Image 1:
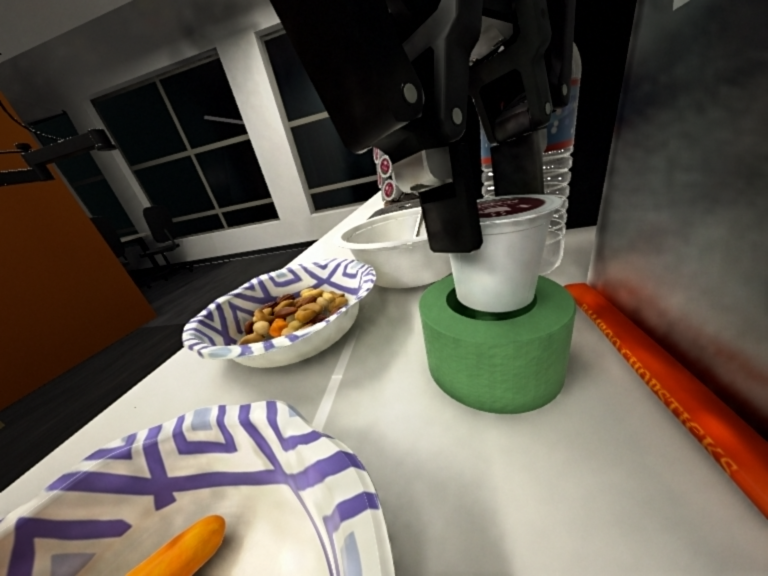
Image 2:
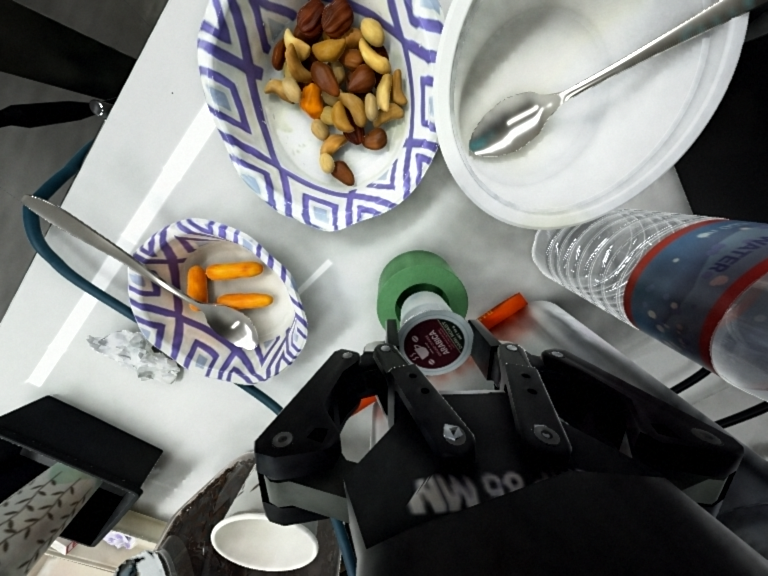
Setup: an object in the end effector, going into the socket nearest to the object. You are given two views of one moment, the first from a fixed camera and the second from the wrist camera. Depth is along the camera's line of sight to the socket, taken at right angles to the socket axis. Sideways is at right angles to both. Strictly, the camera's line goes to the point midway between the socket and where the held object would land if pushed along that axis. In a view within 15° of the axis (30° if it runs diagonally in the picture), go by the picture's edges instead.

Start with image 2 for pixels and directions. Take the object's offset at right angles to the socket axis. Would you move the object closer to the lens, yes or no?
Yes
